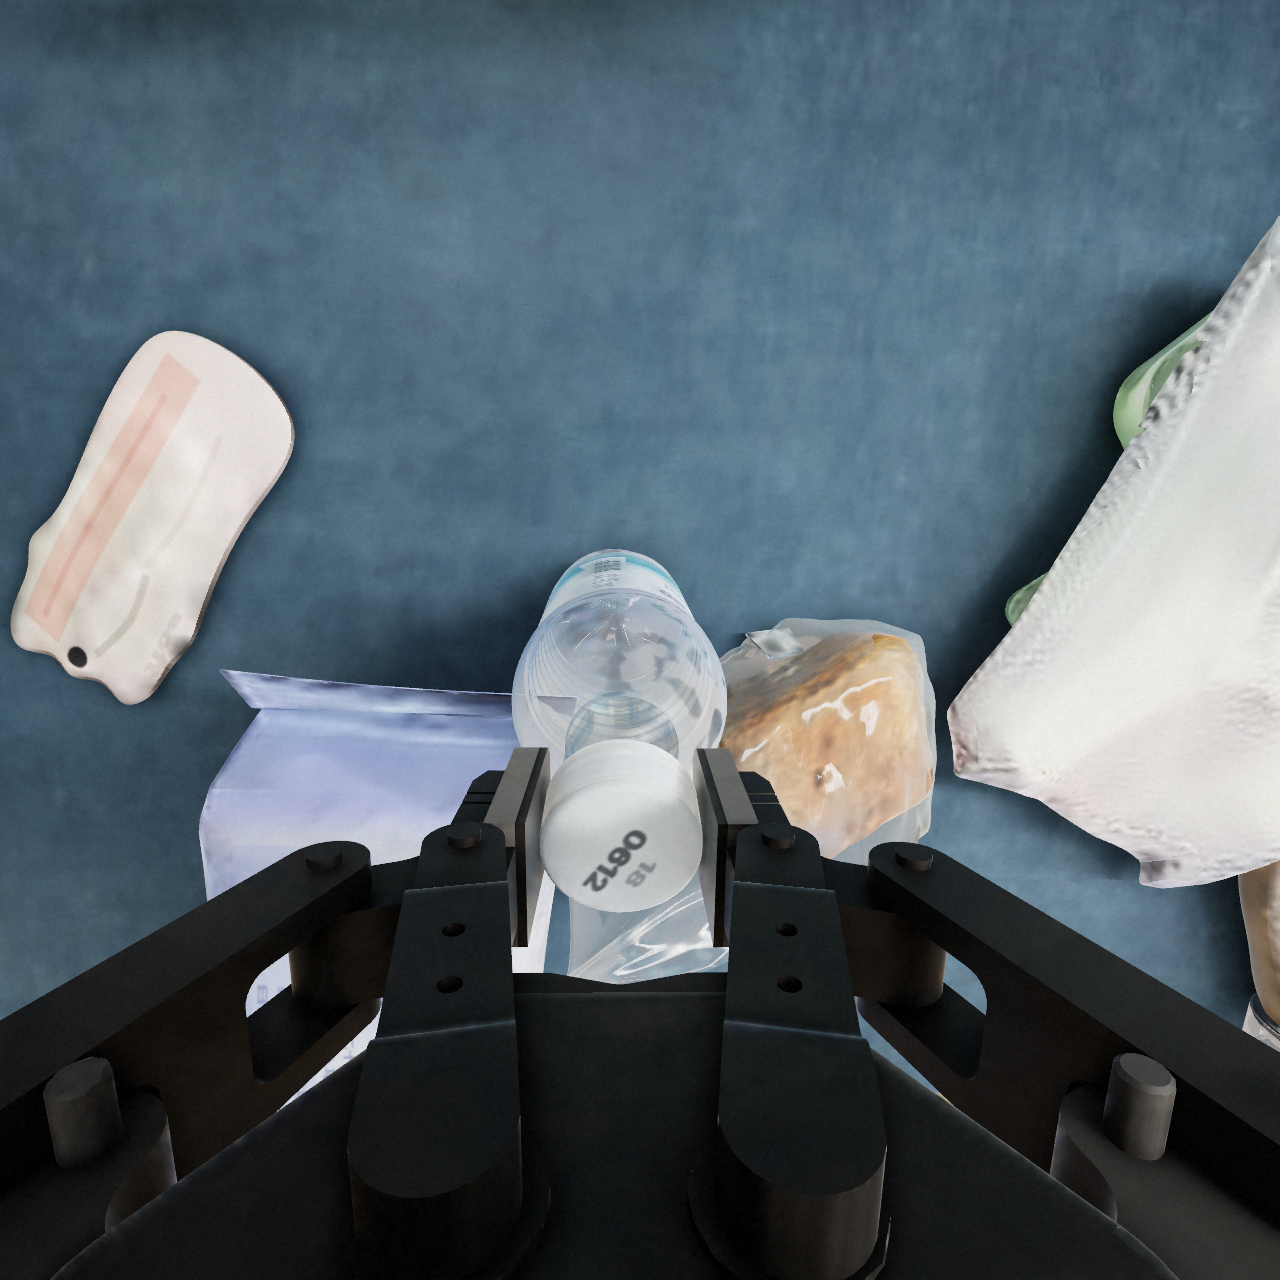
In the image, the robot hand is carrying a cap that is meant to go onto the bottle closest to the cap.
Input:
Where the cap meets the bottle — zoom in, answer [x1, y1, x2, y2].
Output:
[490, 670, 720, 900]
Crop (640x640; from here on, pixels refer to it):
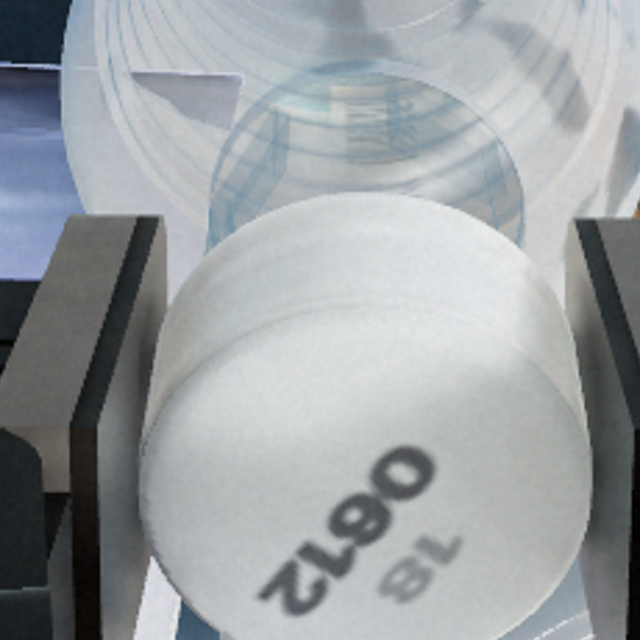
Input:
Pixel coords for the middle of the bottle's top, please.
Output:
(369, 288)
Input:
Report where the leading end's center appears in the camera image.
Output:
(365, 364)
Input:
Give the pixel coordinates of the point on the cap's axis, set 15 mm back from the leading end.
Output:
(365, 497)
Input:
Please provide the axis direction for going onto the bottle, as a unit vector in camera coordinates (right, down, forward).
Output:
[-0.04, -0.25, 0.97]
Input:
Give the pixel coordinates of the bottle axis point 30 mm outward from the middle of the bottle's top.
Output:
(378, 492)
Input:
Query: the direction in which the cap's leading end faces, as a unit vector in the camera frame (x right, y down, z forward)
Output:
[-0.02, -0.40, 0.92]
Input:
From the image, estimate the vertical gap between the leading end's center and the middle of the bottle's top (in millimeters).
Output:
5.7 mm
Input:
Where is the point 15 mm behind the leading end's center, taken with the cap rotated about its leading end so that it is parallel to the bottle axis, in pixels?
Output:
(369, 467)
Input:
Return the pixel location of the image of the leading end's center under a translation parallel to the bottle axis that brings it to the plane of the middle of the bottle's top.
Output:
(364, 329)
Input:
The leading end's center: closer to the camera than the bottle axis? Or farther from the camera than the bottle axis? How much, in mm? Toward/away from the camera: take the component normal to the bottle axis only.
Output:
Farther, 3.4 mm
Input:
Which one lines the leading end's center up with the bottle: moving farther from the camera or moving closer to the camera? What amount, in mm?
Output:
Closer, 3.4 mm
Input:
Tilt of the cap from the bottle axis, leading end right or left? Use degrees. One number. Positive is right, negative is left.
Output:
+1
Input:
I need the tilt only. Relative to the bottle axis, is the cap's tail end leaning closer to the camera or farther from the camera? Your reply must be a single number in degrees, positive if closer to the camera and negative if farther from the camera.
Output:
-9
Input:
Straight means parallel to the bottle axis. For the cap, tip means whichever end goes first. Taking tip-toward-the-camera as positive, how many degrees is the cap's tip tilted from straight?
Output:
9 degrees
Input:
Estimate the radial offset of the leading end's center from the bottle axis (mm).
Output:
3.4 mm
